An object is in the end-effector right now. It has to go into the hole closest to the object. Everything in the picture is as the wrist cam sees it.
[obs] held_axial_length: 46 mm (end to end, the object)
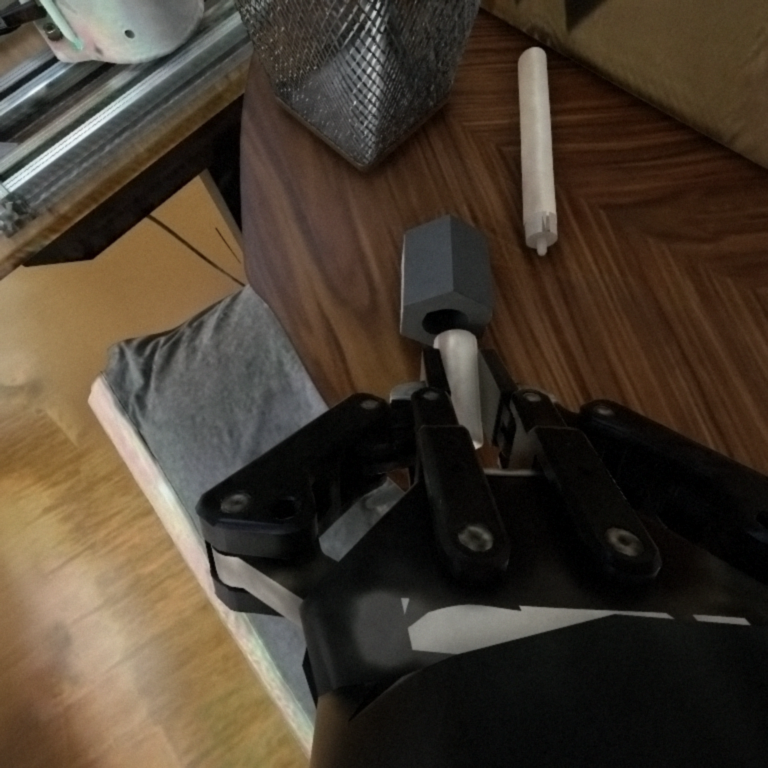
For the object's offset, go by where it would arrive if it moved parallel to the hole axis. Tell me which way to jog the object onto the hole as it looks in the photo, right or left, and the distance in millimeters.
Left, 3.5 millimeters

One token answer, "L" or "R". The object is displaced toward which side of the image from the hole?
R

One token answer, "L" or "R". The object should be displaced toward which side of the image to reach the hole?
L

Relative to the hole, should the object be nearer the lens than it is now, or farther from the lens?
Nearer

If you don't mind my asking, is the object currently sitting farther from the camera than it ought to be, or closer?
farther

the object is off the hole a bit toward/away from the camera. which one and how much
away, 8.5 mm

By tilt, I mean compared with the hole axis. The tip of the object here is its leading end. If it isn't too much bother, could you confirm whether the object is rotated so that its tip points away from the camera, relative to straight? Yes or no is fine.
No

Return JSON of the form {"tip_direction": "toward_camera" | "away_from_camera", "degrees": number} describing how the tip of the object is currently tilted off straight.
{"tip_direction": "toward_camera", "degrees": 4}
